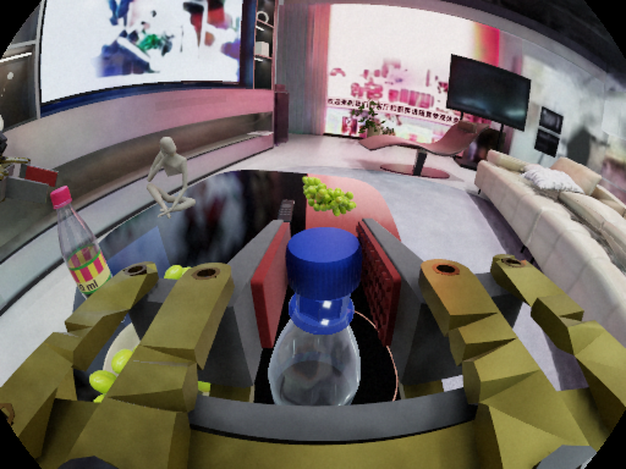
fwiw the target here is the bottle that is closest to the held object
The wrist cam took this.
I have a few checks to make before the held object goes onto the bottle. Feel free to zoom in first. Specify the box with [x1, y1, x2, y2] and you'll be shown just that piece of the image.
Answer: [250, 220, 380, 350]
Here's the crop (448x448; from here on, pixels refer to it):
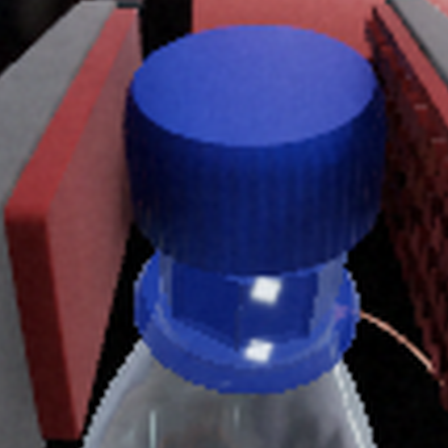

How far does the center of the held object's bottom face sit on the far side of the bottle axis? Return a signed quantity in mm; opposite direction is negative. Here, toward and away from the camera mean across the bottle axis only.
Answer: -3

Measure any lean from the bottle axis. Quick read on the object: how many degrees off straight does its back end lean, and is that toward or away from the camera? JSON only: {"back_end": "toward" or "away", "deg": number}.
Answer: {"back_end": "away", "deg": 3}

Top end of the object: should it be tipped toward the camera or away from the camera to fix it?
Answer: toward
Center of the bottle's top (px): (255, 215)
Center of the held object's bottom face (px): (255, 192)
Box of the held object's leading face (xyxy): [130, 125, 381, 277]
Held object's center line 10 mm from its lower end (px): (254, 123)
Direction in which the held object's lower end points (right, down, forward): [0.04, 0.89, 0.46]
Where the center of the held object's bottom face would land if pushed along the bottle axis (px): (252, 230)
